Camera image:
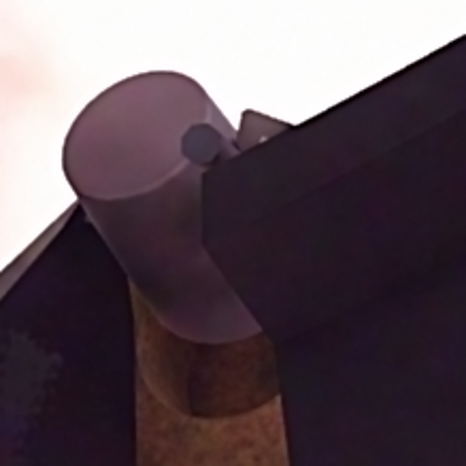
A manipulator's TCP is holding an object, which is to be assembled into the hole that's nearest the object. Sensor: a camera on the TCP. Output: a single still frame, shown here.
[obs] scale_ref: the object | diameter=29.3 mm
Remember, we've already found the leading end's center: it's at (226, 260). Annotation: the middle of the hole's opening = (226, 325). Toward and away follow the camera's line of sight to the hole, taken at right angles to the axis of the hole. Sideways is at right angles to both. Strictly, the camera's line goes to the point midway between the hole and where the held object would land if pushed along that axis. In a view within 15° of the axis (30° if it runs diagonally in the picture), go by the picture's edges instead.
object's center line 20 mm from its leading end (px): (177, 193)
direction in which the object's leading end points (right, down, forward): [0.34, 0.69, 0.64]
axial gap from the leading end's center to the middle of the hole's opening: 8 mm
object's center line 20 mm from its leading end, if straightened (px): (172, 187)
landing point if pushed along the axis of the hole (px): (244, 283)
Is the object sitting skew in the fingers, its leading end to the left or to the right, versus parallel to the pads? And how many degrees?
6° left
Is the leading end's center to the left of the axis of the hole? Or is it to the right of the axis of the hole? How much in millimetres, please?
7 mm right
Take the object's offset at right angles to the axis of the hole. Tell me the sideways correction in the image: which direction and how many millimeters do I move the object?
Left, 7 mm
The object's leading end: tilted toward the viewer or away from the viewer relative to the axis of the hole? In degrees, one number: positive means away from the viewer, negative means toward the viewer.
4
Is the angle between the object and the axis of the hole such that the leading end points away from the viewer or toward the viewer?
away
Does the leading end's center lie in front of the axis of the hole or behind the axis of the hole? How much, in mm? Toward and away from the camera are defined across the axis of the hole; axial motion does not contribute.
4 mm behind
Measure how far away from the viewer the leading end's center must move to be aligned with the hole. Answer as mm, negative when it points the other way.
-4
